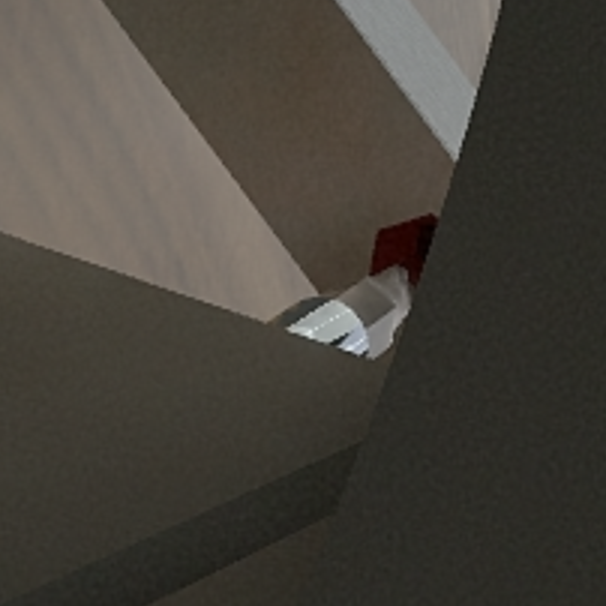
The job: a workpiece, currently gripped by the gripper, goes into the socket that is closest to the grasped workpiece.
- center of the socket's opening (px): (421, 270)
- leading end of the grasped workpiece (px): (403, 285)
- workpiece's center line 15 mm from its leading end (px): (356, 320)
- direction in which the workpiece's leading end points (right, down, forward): [0.36, -0.24, 0.90]
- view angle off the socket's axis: 20 degrees
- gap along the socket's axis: 2 mm
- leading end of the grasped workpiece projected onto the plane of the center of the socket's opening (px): (408, 281)
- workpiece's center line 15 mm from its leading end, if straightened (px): (357, 321)
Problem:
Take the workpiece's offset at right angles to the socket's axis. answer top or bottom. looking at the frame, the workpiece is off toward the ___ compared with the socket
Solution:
bottom
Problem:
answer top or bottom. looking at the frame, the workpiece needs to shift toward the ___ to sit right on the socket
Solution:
top
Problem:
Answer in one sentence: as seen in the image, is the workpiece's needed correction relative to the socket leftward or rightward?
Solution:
Its needed correction is rightward.
